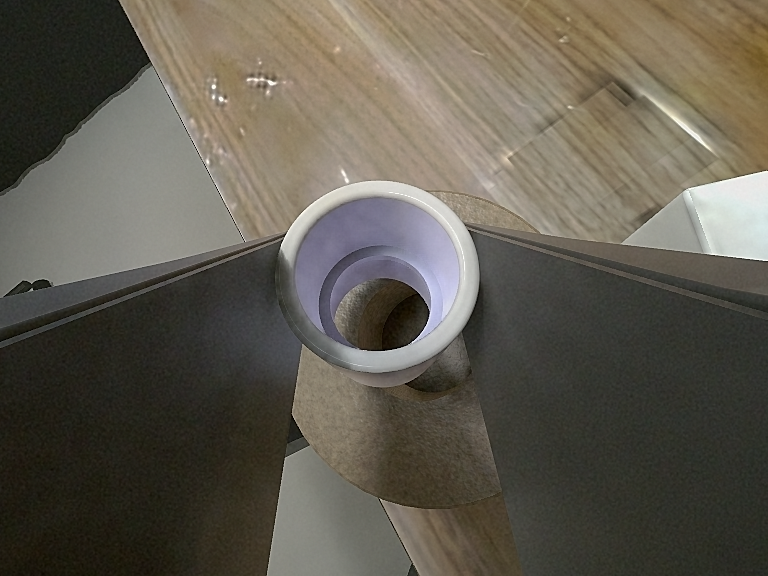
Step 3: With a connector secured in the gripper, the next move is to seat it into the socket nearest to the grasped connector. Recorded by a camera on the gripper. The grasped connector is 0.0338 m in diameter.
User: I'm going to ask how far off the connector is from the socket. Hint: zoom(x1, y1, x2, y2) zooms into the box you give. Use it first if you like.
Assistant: zoom(220, 190, 570, 540)
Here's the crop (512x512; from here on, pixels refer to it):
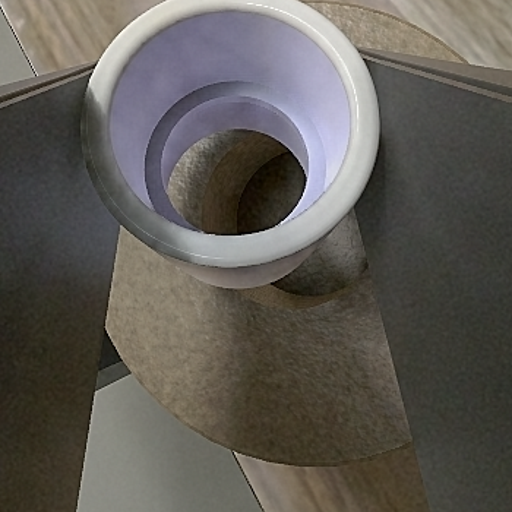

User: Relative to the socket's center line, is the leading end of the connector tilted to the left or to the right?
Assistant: Left

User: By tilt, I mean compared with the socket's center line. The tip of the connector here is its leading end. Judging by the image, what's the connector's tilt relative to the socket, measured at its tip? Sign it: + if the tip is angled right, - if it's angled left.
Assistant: -14°

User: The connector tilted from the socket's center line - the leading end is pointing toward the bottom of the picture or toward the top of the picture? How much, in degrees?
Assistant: 7° down

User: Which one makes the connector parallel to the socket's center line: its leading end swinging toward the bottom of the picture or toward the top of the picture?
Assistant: Up

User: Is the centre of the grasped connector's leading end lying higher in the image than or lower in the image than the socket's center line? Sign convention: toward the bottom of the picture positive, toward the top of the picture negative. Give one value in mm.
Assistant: -3.1

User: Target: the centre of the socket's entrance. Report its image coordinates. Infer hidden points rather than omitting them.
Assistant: (287, 214)

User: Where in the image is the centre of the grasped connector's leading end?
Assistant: (238, 197)

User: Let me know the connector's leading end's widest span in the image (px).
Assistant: 177

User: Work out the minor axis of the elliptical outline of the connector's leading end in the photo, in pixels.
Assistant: 173

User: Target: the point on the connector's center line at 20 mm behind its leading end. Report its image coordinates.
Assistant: (235, 169)

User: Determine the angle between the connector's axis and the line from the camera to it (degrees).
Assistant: 13

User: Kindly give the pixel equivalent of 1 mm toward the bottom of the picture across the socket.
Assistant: 5.2

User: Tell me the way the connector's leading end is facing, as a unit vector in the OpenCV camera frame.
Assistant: [0.02, 0.31, 0.95]

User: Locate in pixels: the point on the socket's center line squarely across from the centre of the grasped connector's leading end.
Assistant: (282, 213)

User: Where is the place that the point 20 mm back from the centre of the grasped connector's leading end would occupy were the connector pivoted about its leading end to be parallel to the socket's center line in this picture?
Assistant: (203, 186)
